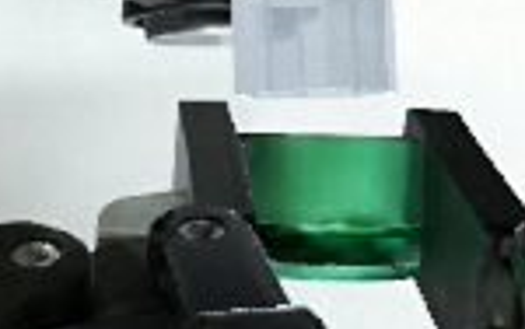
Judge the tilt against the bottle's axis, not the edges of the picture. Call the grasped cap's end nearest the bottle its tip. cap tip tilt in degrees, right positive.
2.2
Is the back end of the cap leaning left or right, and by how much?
Left, 2.2°
